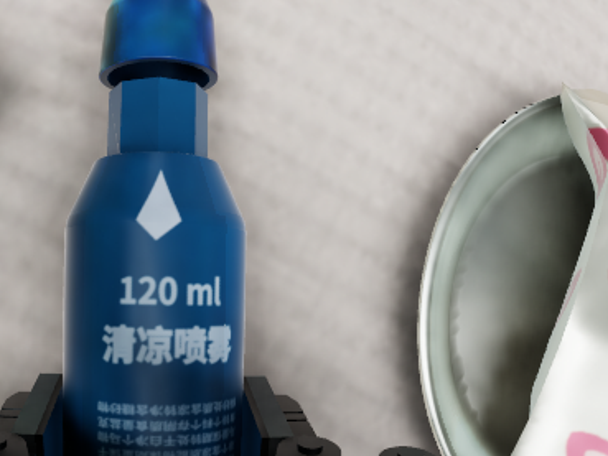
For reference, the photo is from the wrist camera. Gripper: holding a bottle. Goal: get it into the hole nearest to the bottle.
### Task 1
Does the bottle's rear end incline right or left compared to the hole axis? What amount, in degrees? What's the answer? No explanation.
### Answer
Left, 0.4 deg

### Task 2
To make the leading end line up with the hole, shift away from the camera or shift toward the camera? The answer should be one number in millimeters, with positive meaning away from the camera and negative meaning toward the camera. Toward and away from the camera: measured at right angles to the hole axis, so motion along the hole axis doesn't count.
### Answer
1.7

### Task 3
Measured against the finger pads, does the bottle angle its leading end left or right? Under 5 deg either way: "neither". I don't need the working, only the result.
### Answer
neither

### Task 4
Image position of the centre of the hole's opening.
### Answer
[158, 79]

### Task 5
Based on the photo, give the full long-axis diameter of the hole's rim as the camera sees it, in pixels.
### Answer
101 px

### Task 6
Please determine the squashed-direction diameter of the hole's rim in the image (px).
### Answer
34 px

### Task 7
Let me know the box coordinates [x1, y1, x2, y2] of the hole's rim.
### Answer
[108, 61, 209, 95]

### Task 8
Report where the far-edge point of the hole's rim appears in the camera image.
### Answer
[158, 95]

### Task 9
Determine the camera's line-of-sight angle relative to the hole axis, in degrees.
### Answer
70.2 deg

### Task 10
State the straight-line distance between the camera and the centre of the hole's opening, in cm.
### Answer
15.8 cm

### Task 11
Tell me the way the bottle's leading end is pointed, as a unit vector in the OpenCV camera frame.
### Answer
[0.02, -1.00, -0.01]

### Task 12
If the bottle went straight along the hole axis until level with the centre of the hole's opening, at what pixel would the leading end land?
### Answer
[158, 77]
